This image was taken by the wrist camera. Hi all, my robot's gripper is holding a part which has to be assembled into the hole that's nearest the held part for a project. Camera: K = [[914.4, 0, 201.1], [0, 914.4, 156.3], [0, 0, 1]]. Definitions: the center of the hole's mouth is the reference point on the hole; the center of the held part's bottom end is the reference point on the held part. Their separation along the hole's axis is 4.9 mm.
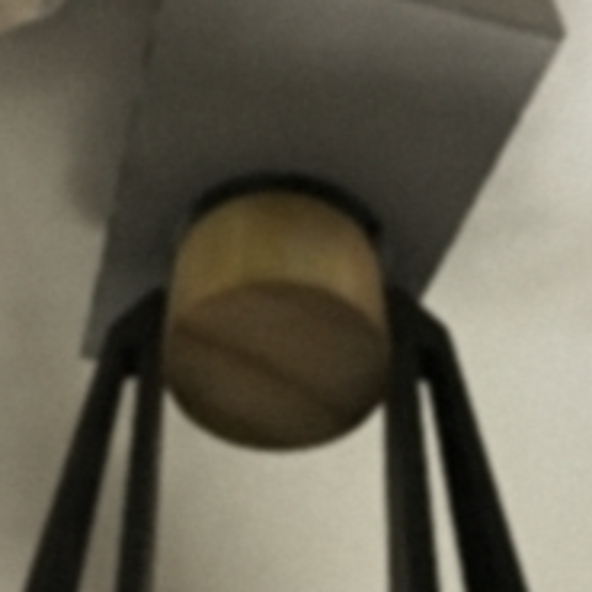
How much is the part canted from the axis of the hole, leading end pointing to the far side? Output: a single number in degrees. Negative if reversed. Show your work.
Leading end at (275, 276)
20 mm back along its center line: (275, 365)
If it were straight, that would be at (267, 377)
The difference has a component of 11.8 px to the near side
At about 4.78 px/mm, that's 11.8 / 4.78 = 2.5 mm
Its tail end leans asin(2.5 / 20) = 7° that way, so its leading end points to the far side
Answer: 7
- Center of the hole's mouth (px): (280, 256)
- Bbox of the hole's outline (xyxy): [175, 171, 389, 329]
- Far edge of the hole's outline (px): (274, 329)
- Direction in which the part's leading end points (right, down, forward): [0.07, -0.50, 0.87]
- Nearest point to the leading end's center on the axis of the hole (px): (278, 277)
